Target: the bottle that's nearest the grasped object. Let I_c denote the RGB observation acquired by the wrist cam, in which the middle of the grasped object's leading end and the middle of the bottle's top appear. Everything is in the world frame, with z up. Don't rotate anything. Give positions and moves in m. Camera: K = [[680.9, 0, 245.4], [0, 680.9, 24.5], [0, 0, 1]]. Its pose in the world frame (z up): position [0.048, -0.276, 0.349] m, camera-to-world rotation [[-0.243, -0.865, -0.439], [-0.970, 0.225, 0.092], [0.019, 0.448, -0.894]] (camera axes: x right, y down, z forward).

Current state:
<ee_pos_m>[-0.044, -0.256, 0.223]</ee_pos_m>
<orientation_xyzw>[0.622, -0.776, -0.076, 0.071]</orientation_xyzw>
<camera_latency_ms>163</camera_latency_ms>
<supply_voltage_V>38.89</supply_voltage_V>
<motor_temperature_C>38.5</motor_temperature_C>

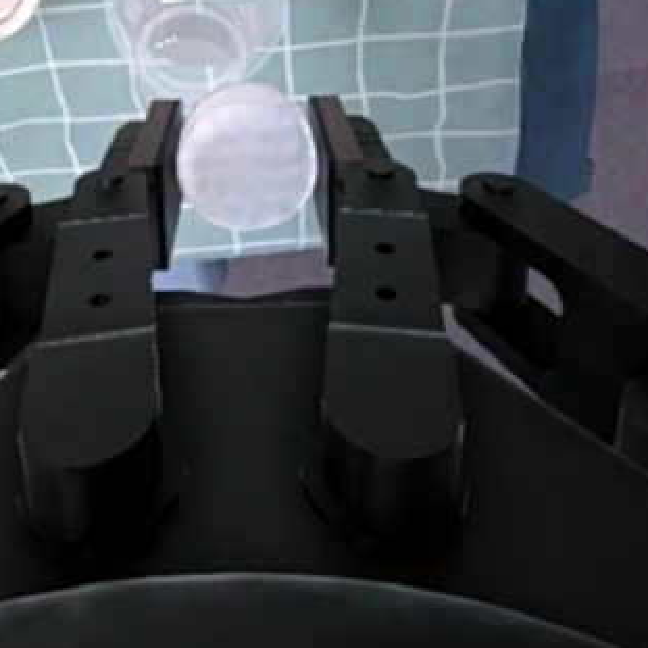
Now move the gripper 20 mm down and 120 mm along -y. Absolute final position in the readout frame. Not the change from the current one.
[-0.044, -0.376, 0.203]
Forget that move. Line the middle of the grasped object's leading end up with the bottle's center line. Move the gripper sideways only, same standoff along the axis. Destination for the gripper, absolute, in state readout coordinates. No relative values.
[-0.037, -0.243, 0.223]
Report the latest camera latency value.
163 ms
